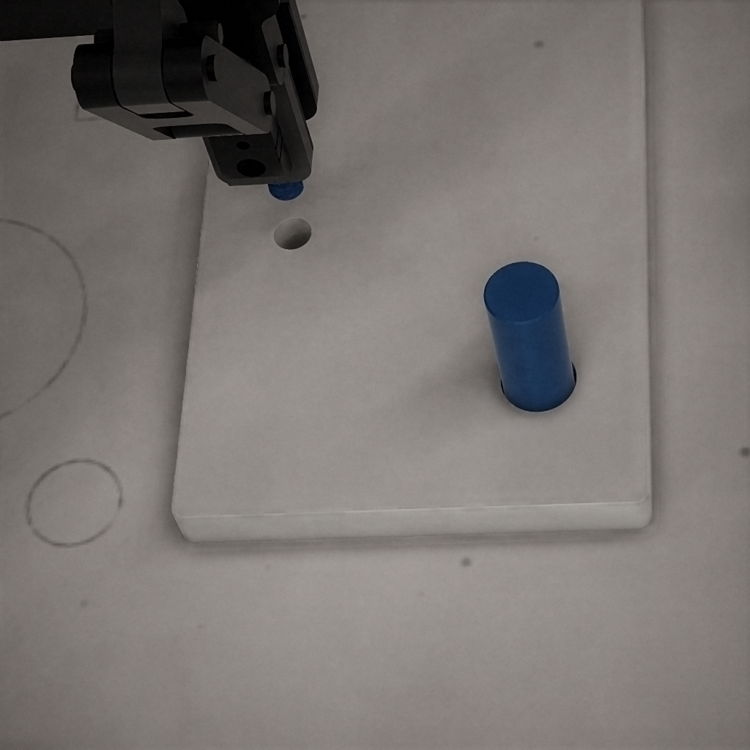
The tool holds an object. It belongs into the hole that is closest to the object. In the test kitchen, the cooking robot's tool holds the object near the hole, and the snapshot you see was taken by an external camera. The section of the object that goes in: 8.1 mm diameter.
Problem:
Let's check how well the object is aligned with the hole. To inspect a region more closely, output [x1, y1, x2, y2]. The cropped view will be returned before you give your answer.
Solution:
[210, 170, 340, 300]
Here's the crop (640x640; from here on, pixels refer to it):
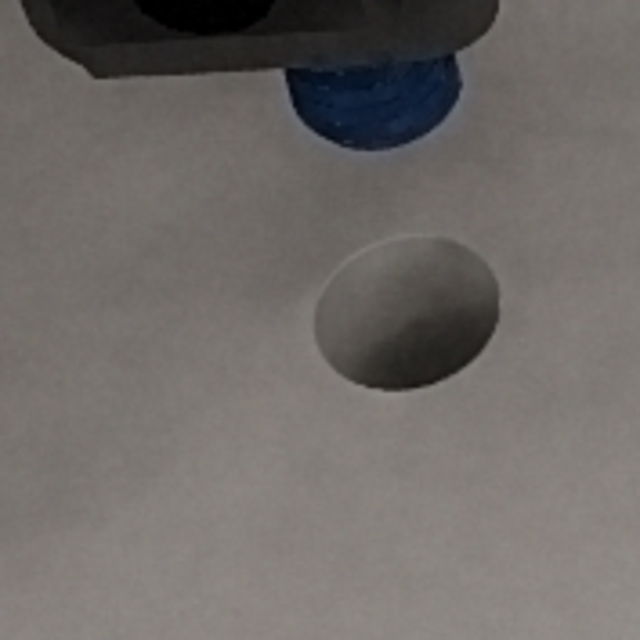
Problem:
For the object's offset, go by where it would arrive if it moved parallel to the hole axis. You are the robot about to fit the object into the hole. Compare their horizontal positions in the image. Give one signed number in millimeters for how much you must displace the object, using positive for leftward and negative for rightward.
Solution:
+2.0 mm
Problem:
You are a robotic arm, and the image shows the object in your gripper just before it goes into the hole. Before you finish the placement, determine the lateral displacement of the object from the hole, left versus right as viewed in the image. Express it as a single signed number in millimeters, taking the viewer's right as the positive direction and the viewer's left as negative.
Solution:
+2.0 mm
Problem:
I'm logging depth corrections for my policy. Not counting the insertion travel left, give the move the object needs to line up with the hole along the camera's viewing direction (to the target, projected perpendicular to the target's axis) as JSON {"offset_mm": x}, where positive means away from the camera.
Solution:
{"offset_mm": -5.8}
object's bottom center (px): (376, 89)
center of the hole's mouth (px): (406, 310)
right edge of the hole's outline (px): (495, 281)
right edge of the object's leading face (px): (459, 65)
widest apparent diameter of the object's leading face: 170 px
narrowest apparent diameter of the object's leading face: 127 px
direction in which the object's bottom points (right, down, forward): [0.14, 0.58, 0.80]
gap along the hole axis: 9.8 mm
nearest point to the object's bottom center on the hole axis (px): (367, 193)
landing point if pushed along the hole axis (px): (415, 207)
